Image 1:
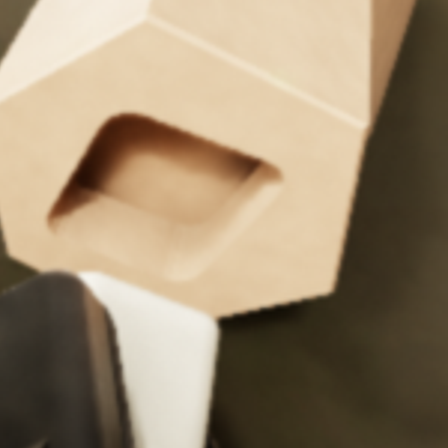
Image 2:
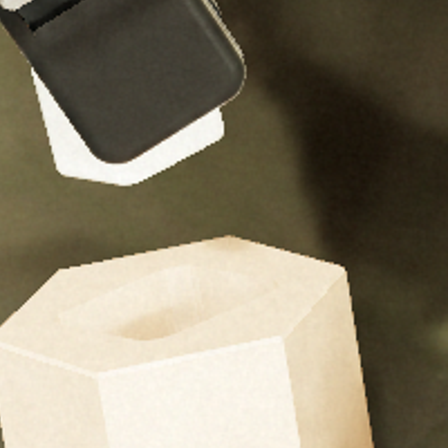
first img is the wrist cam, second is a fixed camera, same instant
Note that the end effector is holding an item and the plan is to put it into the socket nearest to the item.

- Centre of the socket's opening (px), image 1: (153, 205)
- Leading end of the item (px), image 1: (112, 339)
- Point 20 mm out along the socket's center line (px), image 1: (114, 340)
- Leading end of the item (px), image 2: (142, 155)
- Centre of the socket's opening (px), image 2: (166, 302)
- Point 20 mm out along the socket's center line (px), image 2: (141, 155)
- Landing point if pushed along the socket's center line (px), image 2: (167, 302)
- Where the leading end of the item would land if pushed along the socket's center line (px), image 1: (152, 204)
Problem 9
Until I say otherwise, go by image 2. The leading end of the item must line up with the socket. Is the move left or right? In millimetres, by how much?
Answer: 0.1 mm left
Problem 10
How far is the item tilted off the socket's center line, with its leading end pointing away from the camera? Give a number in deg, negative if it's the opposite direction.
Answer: +4
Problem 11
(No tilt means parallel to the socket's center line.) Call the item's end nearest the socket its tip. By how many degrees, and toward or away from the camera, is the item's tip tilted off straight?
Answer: 4 degrees, away from the camera.
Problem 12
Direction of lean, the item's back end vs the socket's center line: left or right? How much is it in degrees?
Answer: 4 degrees left
